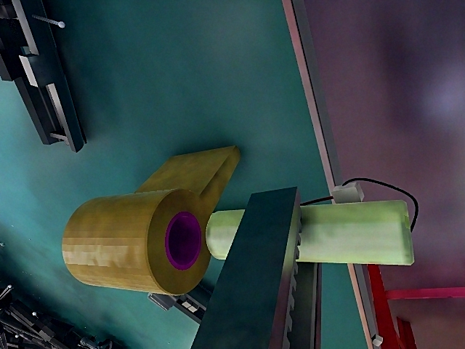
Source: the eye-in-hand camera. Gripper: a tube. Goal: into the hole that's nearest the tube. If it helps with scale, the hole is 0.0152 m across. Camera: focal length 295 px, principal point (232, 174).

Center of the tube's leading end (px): (216, 234)
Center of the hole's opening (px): (184, 240)
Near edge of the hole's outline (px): (168, 240)
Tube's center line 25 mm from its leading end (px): (295, 233)
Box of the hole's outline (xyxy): [168, 215, 199, 265]
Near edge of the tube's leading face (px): (203, 234)
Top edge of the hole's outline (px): (185, 215)
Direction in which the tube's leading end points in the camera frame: [-0.87, 0.11, 0.48]
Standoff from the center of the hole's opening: 10 mm
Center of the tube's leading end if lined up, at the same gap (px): (211, 240)
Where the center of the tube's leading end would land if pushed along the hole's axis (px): (190, 234)
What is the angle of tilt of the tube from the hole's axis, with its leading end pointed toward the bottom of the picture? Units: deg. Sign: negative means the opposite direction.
1
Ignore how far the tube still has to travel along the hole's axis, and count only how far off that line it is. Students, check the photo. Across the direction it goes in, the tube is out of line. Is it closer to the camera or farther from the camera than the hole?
Farther
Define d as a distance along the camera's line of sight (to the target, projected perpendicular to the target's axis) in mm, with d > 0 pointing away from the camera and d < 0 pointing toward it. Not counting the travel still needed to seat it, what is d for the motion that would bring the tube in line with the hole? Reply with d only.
-3
